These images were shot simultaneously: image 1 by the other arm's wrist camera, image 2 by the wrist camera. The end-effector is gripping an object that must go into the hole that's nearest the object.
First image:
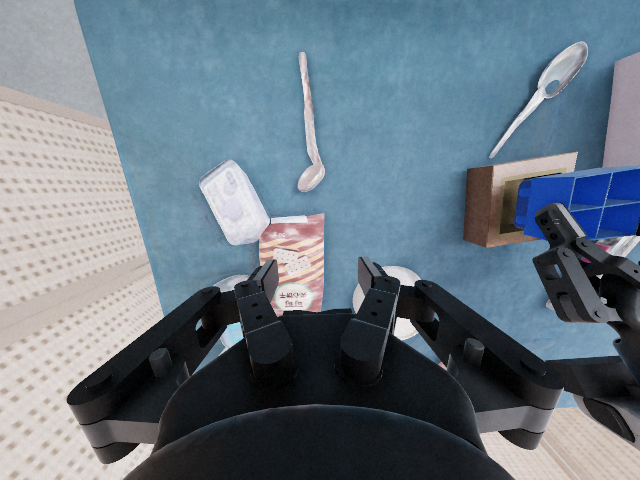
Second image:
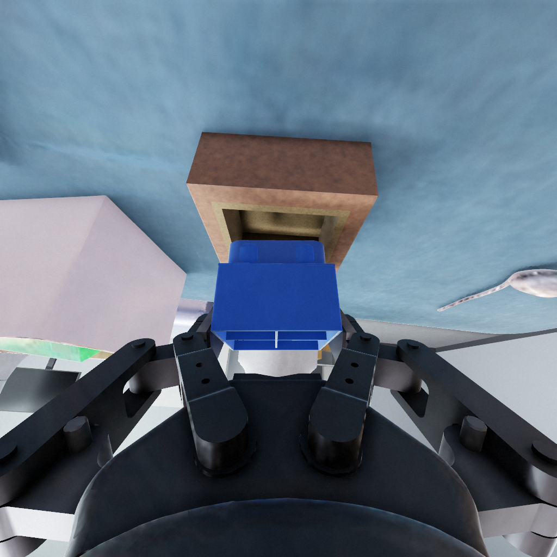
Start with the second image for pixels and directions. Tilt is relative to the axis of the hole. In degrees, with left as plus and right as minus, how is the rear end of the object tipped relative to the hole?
-4°
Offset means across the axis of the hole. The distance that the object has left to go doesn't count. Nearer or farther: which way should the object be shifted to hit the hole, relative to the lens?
Nearer
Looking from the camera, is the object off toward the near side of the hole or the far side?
Far side
